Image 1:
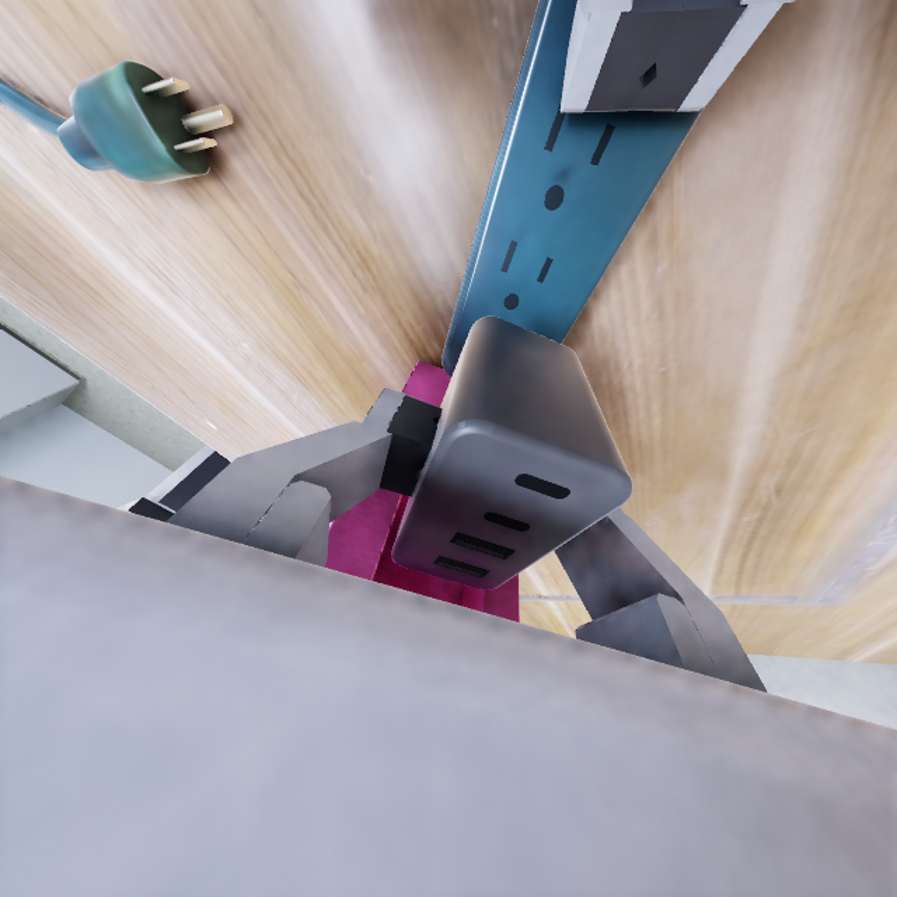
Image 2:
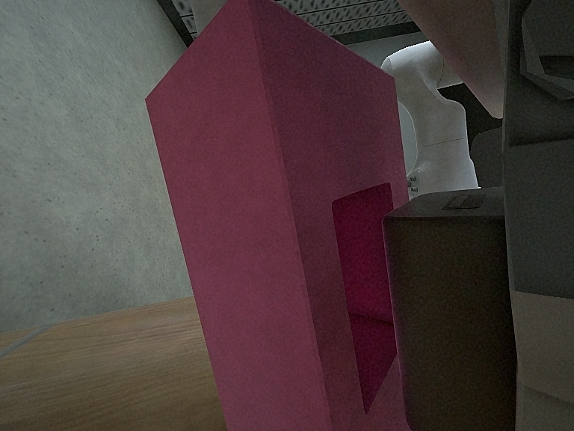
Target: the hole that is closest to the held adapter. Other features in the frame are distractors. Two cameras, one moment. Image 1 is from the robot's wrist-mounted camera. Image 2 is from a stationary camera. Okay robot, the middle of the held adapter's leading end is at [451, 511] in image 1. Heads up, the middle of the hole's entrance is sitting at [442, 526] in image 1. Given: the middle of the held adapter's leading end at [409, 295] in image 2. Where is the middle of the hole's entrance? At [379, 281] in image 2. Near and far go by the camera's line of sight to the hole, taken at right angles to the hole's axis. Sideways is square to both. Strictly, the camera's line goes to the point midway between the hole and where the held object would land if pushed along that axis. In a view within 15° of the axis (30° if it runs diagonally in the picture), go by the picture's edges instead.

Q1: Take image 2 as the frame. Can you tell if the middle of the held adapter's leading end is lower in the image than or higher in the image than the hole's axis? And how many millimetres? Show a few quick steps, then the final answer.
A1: Leading end at [409, 295], hole at [379, 281]
Gap along the axis ≈ 6.9 mm
Pushed straight in, it lands at [379, 290]
Its miss has a component of 9.6 px toward the bottom of the picture
Scale that way ≈ 4.14 px/mm
Offset = 9.6 / 4.14 = 2.3 mm
So: 2.3 mm lower

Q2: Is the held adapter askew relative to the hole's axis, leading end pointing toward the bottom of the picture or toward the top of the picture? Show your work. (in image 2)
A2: Leading end at [409, 295]
10 mm back along its center line: [464, 306]
If it were straight, that would be at [464, 304]
The difference has a component of 1.6 px toward the bottom of the picture
At about 5.27 px/mm, that's 1.6 / 5.27 = 0.3 mm
Its rear end leans asin(0.3 / 10) = 2° that way, so its leading end points toward the top of the picture
So: up

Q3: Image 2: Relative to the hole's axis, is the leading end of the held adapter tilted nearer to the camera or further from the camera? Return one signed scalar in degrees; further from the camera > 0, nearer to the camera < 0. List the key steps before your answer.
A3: Leading end at [409, 295]
10 mm back along its center line: [464, 306]
If it were straight, that would be at [464, 304]
The difference has a component of 0.1 px nearer to the camera
At about 0.7 px/mm, that's 0.1 / 0.7 = 0.1 mm
Its rear end leans asin(0.1 / 10) = 1° that way, so its leading end points further from the camera
So: 1
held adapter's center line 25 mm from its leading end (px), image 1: [482, 464]
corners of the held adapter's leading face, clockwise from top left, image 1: [427, 452], [491, 474], [485, 593], [392, 566]
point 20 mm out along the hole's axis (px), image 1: [460, 494]
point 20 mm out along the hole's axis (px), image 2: [483, 295]
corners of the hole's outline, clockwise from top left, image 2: [330, 200], [390, 180], [409, 328], [365, 417]
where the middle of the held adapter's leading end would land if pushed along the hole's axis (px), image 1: [445, 521]

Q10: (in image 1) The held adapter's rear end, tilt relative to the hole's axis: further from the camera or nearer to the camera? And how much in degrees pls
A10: 1 deg further
